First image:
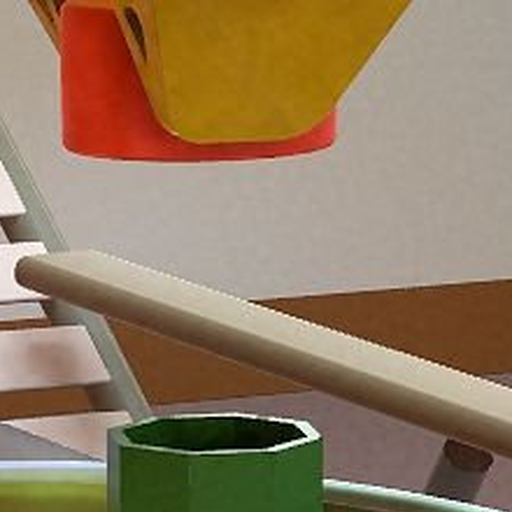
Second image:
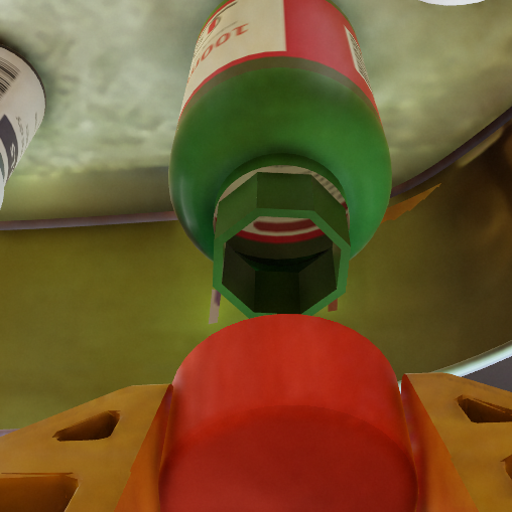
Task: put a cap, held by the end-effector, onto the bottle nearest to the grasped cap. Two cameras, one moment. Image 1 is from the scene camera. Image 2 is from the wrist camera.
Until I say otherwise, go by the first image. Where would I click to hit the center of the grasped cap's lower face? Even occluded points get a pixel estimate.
(199, 145)
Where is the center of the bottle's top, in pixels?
(214, 432)
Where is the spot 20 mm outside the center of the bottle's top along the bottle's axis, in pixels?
(214, 236)
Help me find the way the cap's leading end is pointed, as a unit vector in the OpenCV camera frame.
[0.02, 0.98, 0.19]
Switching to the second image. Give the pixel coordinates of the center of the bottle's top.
(280, 267)
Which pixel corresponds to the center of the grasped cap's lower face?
(284, 403)
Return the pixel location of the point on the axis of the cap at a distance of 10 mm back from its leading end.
(287, 471)
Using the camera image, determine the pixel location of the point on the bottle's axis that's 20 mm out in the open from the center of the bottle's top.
(281, 359)
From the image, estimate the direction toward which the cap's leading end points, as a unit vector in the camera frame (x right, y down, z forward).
[-0.02, -0.43, 0.90]
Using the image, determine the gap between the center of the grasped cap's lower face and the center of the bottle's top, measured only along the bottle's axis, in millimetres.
29
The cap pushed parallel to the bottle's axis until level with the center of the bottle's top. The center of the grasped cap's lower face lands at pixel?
(281, 259)
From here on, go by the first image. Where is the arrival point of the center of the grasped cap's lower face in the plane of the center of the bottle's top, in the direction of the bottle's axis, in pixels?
(199, 433)
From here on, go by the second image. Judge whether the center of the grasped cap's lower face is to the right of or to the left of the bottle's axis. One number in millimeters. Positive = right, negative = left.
0
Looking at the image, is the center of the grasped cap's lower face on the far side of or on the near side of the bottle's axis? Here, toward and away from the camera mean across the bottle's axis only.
Near side
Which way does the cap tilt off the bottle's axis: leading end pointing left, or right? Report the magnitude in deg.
0.4° left
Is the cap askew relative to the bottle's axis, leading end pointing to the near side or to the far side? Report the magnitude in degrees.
0.7° to the far side
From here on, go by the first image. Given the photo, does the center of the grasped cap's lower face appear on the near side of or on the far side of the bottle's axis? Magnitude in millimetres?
0 mm
